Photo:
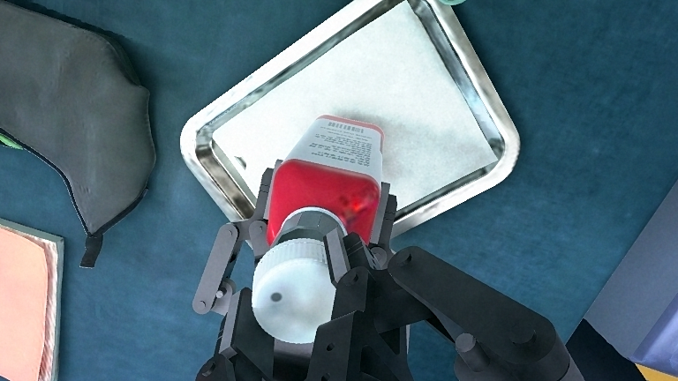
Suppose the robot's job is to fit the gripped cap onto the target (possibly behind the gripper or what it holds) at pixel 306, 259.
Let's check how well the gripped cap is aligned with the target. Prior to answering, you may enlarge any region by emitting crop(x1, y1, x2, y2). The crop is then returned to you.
crop(200, 190, 370, 360)
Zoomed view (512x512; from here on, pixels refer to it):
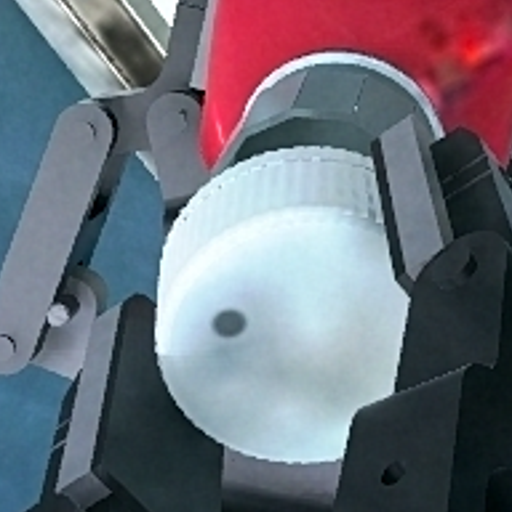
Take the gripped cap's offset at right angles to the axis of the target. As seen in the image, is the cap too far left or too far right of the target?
Too far right
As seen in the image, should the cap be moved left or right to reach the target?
Left
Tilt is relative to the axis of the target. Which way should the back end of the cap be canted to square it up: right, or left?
It should be canted left.
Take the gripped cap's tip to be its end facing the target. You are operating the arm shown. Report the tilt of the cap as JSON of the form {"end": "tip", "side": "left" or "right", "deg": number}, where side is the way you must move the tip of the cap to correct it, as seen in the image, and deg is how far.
{"end": "tip", "side": "right", "deg": 13}
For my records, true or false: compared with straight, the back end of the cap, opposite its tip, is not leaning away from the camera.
True
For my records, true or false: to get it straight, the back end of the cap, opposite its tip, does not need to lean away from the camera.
False
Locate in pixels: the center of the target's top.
(319, 211)
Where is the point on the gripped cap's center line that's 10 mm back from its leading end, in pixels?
(309, 310)
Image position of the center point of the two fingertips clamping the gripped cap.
(295, 282)
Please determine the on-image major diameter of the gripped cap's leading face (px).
288
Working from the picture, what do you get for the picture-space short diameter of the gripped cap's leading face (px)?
242
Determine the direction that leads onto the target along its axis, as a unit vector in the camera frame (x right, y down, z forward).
[0.11, -0.37, 0.92]
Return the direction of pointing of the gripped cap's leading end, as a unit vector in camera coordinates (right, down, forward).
[-0.13, -0.36, 0.92]
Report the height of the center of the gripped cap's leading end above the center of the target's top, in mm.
13
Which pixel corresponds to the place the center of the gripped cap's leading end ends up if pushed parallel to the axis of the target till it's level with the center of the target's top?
(322, 221)
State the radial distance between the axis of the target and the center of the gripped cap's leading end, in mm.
2
